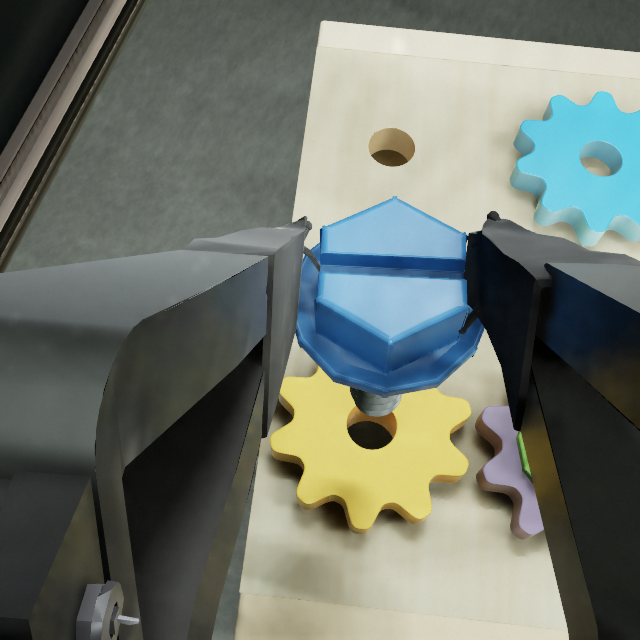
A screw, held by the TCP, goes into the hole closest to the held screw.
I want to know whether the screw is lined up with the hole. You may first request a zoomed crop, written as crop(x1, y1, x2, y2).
crop(230, 320, 450, 540)
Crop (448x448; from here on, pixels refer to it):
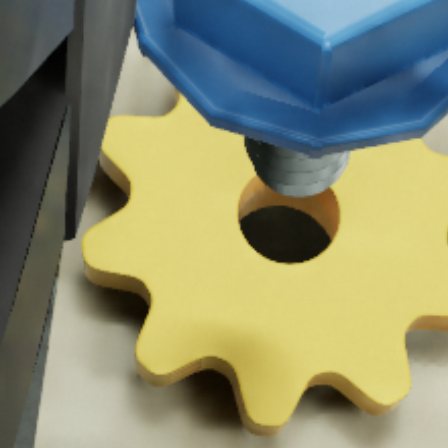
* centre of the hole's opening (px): [288, 213]
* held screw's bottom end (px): [299, 153]
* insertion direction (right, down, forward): [-0.02, 0.40, 0.92]
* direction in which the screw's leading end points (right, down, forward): [0.02, 0.43, 0.90]
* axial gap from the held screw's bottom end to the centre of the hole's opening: 34.3 mm
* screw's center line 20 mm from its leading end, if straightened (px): [318, 89]
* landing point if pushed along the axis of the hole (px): [275, 235]
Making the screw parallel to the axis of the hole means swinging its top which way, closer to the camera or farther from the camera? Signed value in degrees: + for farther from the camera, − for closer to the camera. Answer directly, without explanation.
-1
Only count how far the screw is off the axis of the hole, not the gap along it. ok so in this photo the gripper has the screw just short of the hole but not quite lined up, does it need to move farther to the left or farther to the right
farther to the right
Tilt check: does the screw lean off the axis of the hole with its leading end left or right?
right
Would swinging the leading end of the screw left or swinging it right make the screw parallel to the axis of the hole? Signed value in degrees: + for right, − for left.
-3
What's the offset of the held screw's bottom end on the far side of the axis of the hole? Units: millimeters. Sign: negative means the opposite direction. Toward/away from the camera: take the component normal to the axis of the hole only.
-3.4
